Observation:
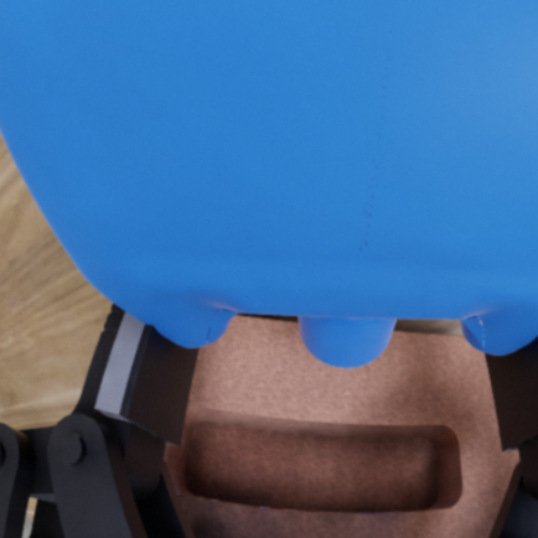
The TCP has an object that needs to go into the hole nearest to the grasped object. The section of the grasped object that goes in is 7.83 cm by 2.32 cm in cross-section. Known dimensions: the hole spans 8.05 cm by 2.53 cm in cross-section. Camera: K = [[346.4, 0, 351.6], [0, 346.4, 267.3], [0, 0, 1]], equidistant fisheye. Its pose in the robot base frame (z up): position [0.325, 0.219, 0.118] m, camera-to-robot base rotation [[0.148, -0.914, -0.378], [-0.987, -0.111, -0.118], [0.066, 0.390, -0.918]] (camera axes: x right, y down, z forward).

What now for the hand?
Tilt the object's tail end 5° right, pivoting on its leading end. Move the object 2 mm left and 26 mm down in the image. Then guide it straight in.
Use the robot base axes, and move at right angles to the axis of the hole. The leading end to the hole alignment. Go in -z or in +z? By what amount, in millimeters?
23 mm +z
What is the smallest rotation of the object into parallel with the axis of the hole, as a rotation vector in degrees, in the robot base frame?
[2, 0, -5]
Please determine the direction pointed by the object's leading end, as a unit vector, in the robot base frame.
[-0.88, -0.09, -0.46]
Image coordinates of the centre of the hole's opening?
(318, 466)
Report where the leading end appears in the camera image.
(345, 327)
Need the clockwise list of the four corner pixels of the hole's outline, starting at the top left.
(178, 402), (457, 424), (463, 506), (162, 489)
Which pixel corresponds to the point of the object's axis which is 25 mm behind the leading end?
(354, 246)
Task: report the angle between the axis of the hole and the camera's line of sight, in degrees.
8
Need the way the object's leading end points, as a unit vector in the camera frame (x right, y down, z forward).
[-0.07, 0.64, 0.77]
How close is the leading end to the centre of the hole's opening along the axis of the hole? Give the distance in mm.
Hard to tell from nearly end-on: roughly 29 to 40 mm. A side view would settle it.
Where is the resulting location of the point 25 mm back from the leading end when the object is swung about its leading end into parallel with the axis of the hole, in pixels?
(369, 248)
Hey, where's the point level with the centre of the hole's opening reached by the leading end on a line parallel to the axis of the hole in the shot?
(329, 379)
